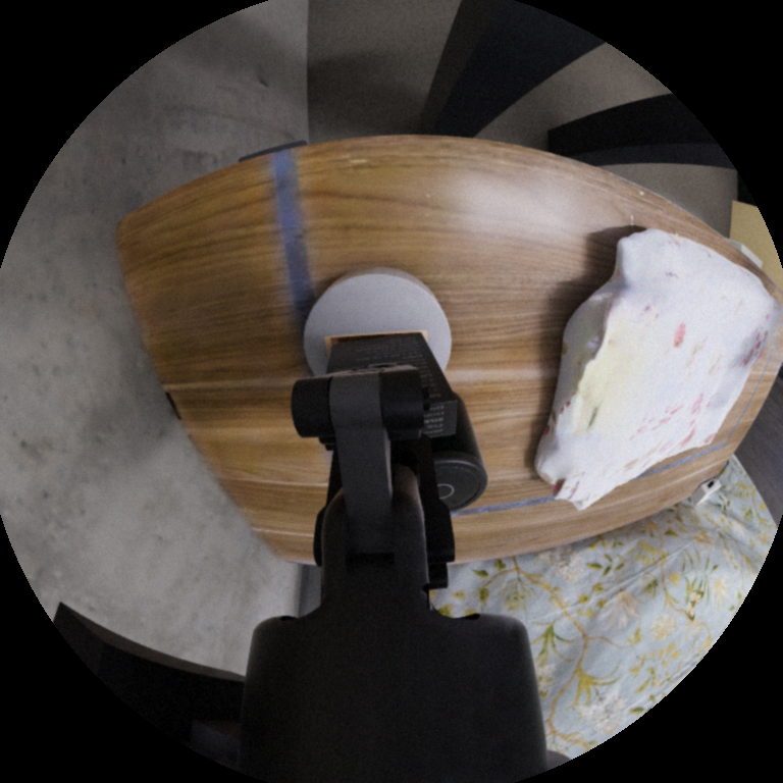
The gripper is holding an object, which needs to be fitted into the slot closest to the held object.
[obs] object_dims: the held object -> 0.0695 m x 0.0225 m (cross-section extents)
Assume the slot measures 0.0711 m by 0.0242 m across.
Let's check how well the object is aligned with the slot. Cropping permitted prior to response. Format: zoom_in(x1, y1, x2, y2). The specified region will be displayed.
zoom_in(300, 240, 480, 420)
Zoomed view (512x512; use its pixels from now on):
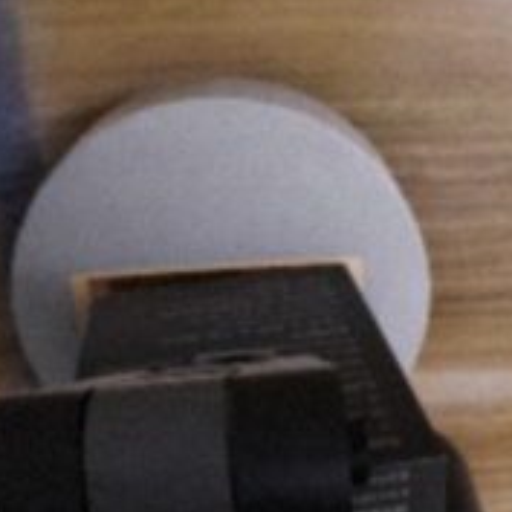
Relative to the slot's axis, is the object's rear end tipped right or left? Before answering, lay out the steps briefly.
Leading end at (223, 317)
10 mm back along its center line: (225, 332)
If it were straight, that would be at (221, 334)
The difference has a component of 3.6 px right
At about 3.82 px/mm, that's 3.6 / 3.82 = 0.9 mm
Its rear end leans asin(0.9 / 10) = 5° that way, so its leading end points left
Answer: Right
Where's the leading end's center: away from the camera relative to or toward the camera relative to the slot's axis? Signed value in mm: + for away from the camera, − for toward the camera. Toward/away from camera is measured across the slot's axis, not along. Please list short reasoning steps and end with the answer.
Leading end at (223, 317), slot at (217, 309)
Gap along the axis ≈ 5.2 mm
Pushed straight in, it lands at (224, 308)
Its miss has a component of 1.1 px toward the camera
Scale that way ≈ 3.21 px/mm
Offset = 1.1 / 3.21 = 0.3 mm
Answer: -0.3
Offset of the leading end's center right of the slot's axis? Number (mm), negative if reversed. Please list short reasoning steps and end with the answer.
Leading end at (223, 317), slot at (217, 309)
Gap along the axis ≈ 5.2 mm
Pushed straight in, it lands at (224, 308)
Its miss has a component of 6.1 px right
Scale that way ≈ 3.59 px/mm
Offset = 6.1 / 3.59 = 1.7 mm
Answer: 1.7
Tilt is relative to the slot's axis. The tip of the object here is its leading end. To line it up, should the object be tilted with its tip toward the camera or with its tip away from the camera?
Tilt it 3° with its tip toward the camera.
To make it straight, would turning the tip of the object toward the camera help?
Yes
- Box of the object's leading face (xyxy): [90, 264, 350, 369]
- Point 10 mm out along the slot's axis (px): (216, 325)
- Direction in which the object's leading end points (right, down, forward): [-0.10, -0.54, 0.84]
